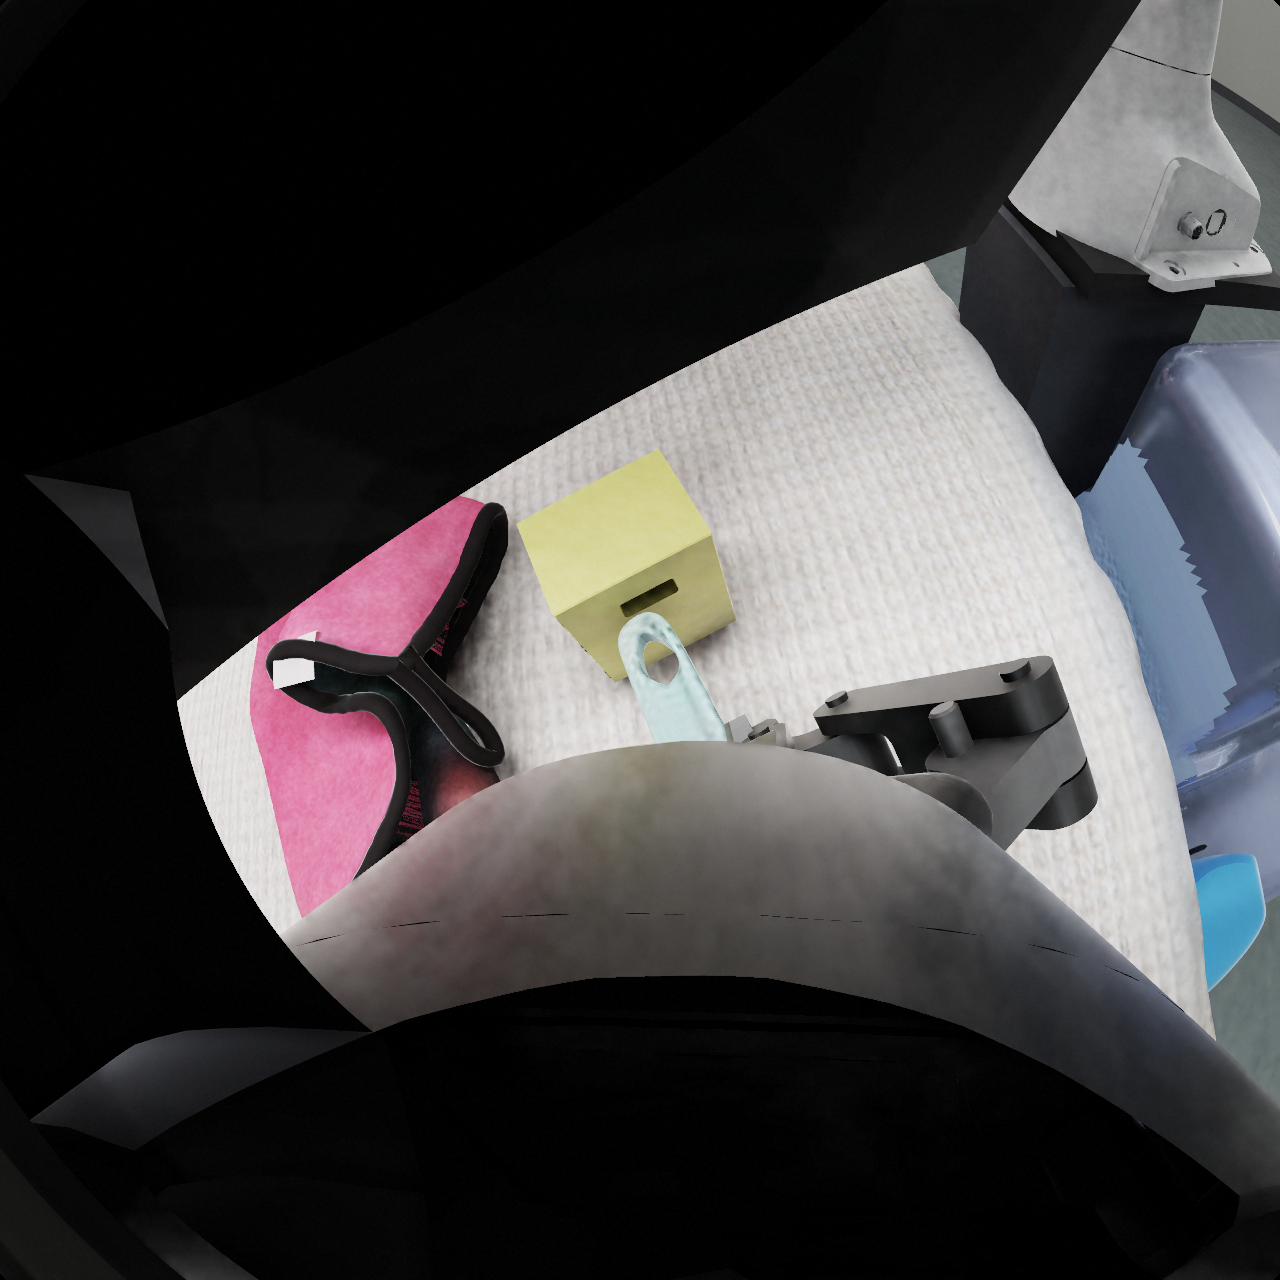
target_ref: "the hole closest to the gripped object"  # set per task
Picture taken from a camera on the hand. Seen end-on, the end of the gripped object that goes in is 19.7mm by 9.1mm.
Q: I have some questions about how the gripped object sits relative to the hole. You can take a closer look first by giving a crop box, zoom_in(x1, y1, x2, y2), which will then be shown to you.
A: zoom_in(550, 520, 770, 740)
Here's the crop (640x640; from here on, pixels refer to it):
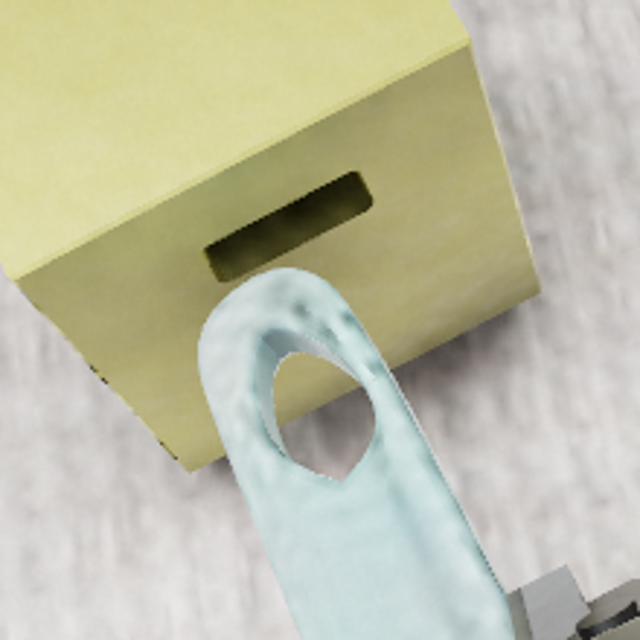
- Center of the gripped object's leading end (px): (257,292)
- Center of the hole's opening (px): (288,228)
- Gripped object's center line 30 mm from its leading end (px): (362,516)
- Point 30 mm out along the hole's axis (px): (397,443)
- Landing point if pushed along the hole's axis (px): (236,249)
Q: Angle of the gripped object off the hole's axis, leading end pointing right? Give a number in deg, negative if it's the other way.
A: 0.8
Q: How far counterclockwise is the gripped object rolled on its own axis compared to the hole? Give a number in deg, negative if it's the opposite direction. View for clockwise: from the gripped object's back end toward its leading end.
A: 3.5
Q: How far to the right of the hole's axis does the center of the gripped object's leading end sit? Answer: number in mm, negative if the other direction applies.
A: -6
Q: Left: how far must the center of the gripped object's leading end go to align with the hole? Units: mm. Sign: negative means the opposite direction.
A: -6
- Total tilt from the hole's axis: 1.1°
